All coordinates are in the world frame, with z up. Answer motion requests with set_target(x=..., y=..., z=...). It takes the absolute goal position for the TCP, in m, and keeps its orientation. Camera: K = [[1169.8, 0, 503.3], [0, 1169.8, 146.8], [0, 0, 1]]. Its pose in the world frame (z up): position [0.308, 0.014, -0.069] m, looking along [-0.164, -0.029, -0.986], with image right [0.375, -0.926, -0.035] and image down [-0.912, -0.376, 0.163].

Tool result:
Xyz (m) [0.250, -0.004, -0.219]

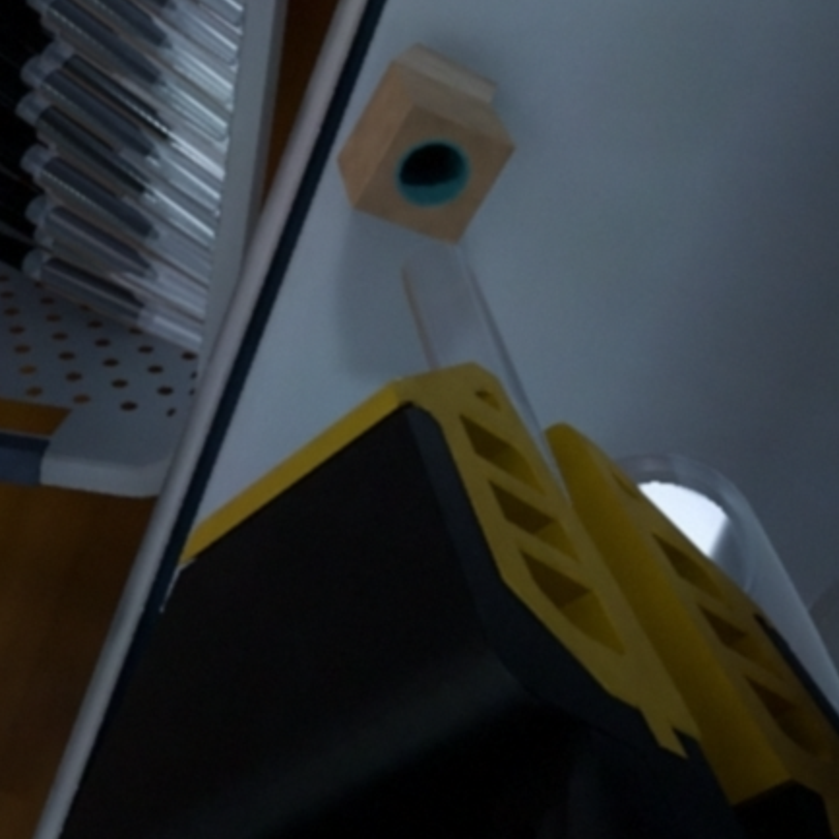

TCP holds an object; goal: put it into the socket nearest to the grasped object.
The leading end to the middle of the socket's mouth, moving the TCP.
set_target(x=0.259, y=0.002, z=-0.244)
